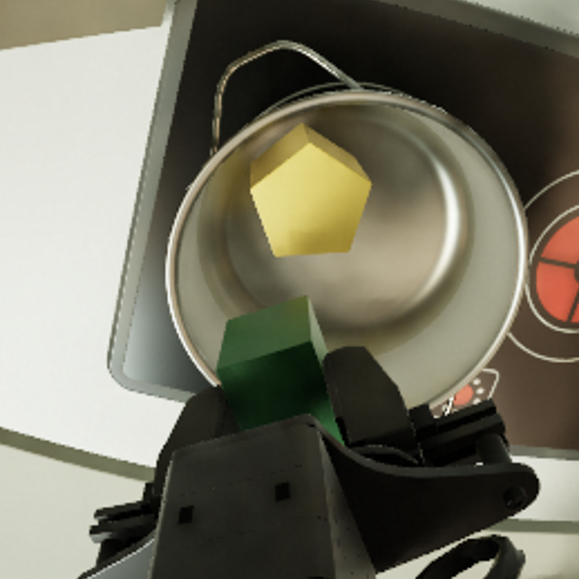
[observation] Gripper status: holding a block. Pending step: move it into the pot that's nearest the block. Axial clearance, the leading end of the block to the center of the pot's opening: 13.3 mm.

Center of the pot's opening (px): (354, 279)
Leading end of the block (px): (287, 361)
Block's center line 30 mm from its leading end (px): (287, 407)
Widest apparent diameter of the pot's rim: 351 px
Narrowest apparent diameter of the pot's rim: 319 px
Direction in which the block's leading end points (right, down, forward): [0.09, -0.13, 0.99]
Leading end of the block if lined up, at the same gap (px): (359, 296)
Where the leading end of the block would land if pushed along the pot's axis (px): (285, 342)

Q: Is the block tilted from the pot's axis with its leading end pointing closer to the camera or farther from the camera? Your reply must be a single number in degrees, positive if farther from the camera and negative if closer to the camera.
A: 5

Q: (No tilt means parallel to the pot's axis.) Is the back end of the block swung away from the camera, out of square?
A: No

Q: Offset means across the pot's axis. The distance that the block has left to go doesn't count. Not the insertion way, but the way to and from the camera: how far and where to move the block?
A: 17 mm closer to the camera

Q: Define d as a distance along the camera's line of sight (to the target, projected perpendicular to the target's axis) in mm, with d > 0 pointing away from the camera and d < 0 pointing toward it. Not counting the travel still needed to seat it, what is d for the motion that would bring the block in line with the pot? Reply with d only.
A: -17
